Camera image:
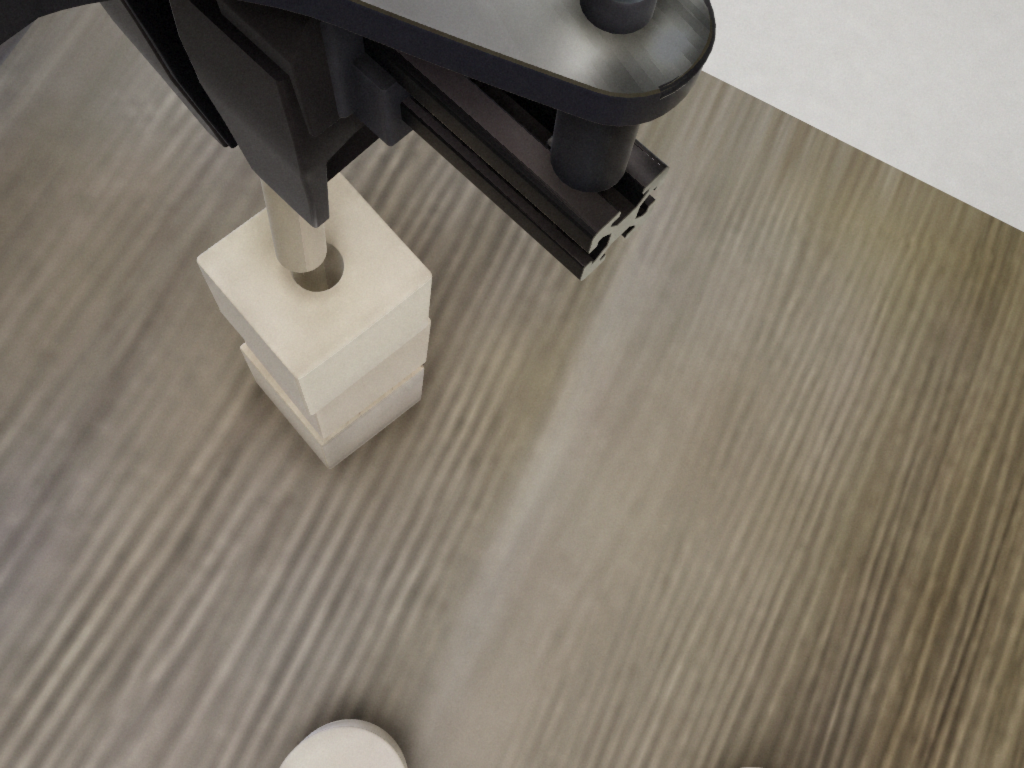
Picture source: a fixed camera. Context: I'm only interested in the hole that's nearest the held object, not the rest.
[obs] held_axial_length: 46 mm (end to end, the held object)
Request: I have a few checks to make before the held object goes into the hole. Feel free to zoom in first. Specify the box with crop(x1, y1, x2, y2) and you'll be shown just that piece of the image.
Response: crop(230, 190, 370, 330)
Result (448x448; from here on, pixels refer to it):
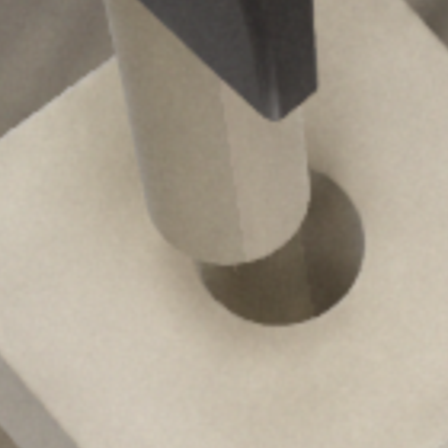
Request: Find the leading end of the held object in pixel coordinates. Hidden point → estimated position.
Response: (228, 197)
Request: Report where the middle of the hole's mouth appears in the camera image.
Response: (279, 242)
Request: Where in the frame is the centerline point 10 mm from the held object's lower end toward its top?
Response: (213, 99)
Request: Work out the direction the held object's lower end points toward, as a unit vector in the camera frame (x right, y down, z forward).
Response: [-0.13, 0.37, 0.92]
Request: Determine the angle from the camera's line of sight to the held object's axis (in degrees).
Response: 29.4
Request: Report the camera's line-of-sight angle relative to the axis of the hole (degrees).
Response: 23.3
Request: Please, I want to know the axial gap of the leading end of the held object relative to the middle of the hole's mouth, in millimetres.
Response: 4
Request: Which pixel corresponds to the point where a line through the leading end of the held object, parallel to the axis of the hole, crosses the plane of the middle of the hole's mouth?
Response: (235, 229)
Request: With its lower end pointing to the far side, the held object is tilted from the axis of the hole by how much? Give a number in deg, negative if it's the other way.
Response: -5.1
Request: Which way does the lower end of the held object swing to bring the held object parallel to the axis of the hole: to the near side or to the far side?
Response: Far side
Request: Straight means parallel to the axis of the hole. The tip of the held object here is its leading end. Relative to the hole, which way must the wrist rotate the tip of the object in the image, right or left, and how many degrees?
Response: Right, 1.6 degrees
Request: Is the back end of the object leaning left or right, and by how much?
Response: Right, 1.6°
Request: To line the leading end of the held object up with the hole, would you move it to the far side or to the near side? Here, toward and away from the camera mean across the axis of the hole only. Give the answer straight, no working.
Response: Near side
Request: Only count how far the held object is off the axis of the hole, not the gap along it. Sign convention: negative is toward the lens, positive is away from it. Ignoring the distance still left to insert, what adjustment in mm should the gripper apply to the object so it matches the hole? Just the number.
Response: -1
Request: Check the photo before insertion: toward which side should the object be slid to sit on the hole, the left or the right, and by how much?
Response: The right, 2 mm
